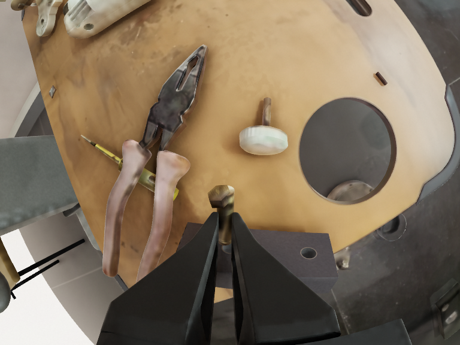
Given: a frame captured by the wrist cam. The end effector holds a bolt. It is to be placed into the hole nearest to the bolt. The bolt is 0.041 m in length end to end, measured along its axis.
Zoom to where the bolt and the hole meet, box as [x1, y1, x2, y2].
[180, 180, 280, 280]
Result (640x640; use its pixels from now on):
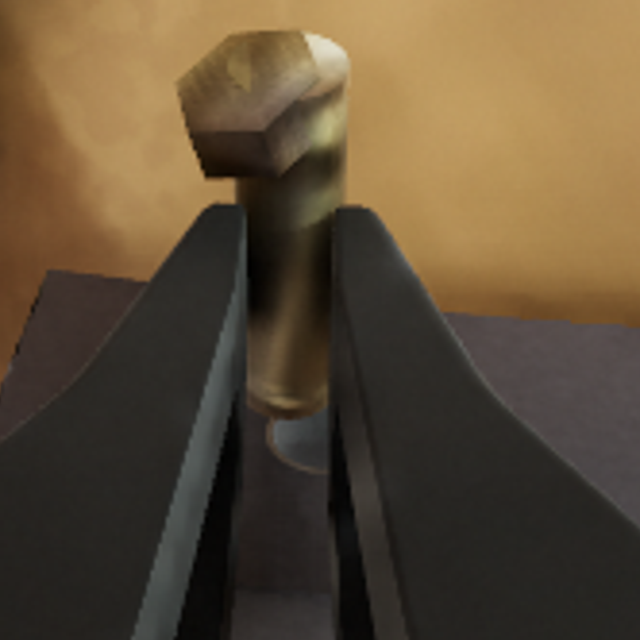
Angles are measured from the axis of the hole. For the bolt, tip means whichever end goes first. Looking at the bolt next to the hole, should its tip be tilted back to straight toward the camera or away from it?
Its tip should be tilted back toward the camera.
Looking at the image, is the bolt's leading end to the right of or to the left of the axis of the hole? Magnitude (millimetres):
3.4 mm left
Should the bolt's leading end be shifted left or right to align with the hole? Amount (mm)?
3.4 mm right
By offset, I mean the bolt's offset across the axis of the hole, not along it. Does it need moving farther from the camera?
Yes.
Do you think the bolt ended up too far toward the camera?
Yes
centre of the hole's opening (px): (324, 434)
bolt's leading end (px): (287, 393)
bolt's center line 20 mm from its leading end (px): (283, 249)
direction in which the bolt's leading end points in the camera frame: [0.00, 0.81, 0.59]
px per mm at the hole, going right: 10.3
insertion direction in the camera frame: [0.00, 0.85, 0.53]
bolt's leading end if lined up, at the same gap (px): (324, 376)
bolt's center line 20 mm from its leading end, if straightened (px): (284, 236)
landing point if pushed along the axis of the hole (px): (288, 451)
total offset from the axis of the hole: 4.0 mm
